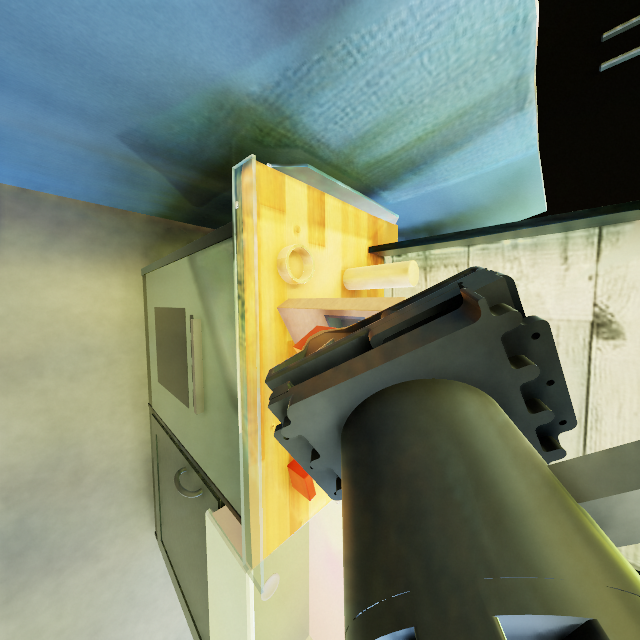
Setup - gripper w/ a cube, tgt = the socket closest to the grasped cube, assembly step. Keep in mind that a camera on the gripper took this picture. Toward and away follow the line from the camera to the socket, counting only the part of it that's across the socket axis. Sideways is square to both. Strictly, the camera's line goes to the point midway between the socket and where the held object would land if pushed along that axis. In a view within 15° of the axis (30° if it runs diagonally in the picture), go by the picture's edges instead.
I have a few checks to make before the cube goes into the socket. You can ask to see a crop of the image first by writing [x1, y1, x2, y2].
[300, 270, 400, 370]
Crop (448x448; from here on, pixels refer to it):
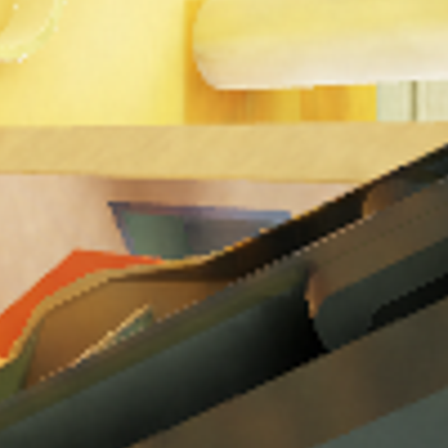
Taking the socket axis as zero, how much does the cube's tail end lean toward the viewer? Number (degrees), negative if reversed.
-15
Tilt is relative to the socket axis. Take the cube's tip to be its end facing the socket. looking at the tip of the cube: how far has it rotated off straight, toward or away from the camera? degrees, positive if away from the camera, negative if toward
-15°
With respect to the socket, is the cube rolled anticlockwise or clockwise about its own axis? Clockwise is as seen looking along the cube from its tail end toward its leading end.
anticlockwise
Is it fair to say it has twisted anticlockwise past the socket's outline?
Yes
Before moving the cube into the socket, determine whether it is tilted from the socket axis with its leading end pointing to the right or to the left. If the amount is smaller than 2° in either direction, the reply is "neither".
right
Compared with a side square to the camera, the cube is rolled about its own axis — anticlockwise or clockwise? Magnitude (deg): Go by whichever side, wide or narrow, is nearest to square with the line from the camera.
26° clockwise
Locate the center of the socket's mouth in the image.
(224, 293)
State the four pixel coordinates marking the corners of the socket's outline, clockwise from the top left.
(121, 212), (281, 222), (333, 378), (177, 351)
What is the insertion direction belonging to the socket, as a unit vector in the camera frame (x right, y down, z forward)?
[0.60, -0.55, 0.58]
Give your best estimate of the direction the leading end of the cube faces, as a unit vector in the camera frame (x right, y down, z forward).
[0.71, -0.61, 0.34]
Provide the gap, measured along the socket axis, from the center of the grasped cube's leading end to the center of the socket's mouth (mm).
11.5
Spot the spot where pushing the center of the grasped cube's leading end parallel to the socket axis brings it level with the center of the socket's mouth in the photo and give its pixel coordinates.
(193, 276)
